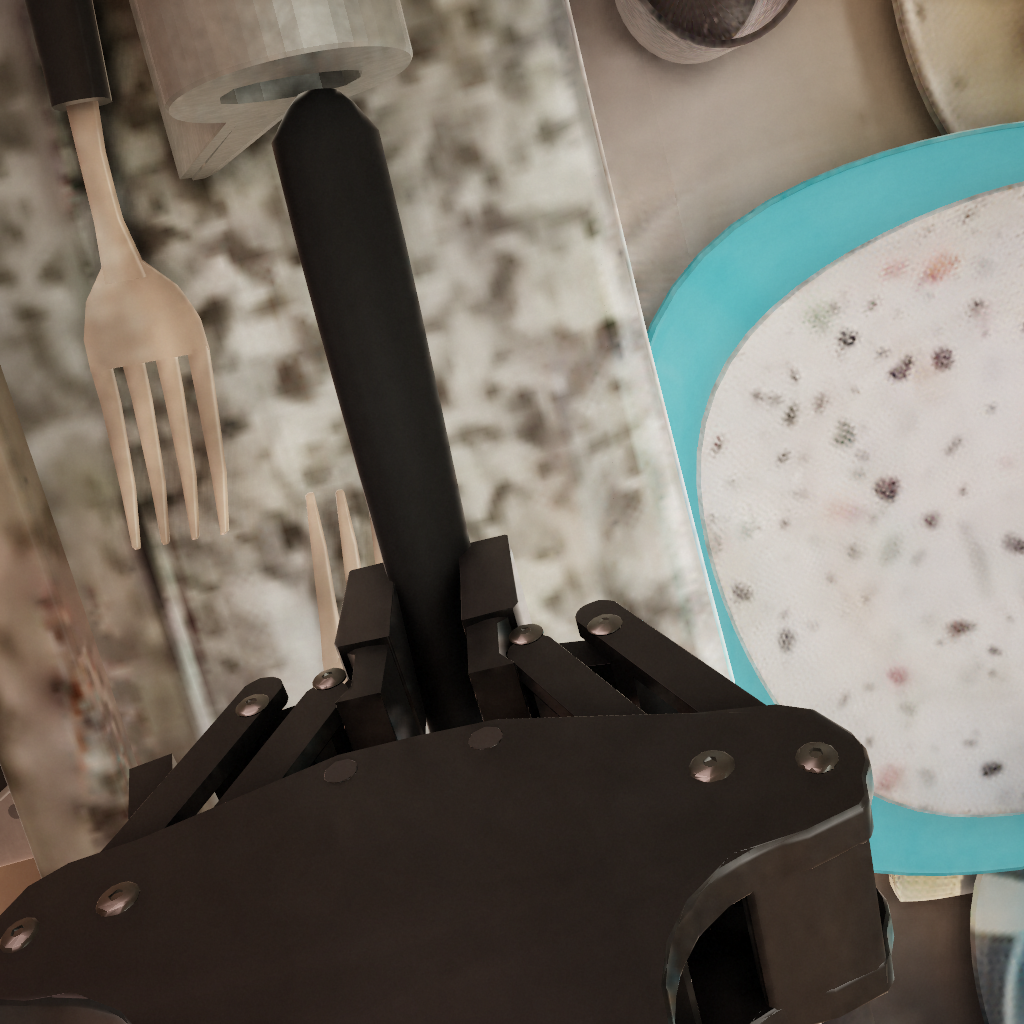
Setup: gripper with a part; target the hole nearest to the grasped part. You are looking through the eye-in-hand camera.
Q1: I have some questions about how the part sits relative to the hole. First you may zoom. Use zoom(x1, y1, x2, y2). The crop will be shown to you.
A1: zoom(10, 20, 500, 510)
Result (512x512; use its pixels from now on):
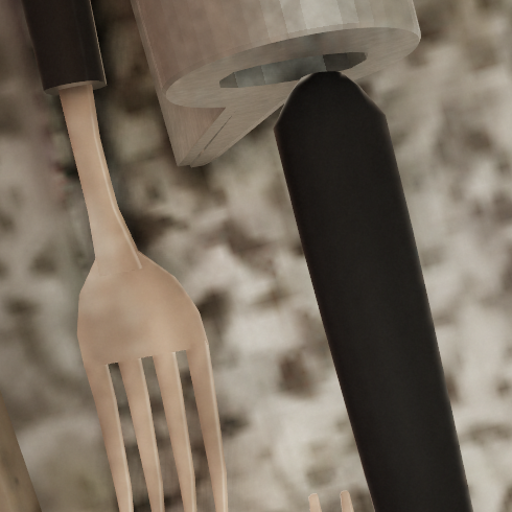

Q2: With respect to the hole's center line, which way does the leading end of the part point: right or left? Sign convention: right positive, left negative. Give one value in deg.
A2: 1

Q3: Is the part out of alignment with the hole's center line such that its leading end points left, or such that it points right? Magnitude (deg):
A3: 1 degree right

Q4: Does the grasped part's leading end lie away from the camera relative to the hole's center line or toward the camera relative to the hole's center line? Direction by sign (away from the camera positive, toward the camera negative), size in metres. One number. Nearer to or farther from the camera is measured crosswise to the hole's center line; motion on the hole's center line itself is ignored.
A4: 0.0043

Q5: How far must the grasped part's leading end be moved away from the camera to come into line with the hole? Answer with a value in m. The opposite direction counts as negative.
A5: -0.0043

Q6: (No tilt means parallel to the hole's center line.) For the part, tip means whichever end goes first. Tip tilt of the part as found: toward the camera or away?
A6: As found, the tip is tilted 14° away from the camera.

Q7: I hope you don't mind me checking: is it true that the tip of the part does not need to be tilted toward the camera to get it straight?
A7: No
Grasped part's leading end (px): (320, 84)
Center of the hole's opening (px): (294, 70)
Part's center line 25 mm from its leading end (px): (361, 251)
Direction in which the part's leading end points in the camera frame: [-0.24, -0.97, 0.07]
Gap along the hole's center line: 0.0018 m
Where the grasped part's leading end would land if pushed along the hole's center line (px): (317, 71)
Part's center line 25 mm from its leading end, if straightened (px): (366, 257)
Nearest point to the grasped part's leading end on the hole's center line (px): (298, 83)
